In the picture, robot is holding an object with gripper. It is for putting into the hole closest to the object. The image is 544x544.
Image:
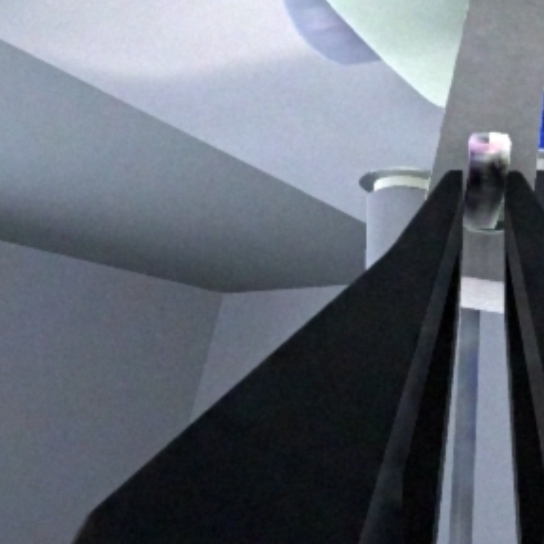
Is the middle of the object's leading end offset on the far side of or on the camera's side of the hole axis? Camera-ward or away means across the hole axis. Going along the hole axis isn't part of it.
Camera's side
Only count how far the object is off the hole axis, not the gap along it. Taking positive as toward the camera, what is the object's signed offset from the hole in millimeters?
+6 mm
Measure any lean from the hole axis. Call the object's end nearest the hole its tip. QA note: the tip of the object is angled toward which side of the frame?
Left
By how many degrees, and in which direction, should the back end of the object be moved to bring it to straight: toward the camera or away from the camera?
14°, toward the camera
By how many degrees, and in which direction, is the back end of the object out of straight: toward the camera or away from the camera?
14°, away from the camera
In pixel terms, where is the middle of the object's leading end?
(479, 219)
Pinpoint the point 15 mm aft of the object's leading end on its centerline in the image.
(484, 178)
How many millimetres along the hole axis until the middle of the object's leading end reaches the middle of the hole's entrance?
16 mm
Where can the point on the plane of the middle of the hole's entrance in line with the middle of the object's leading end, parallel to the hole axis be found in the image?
(478, 239)
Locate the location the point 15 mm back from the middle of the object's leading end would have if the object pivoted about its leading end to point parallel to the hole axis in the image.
(480, 196)
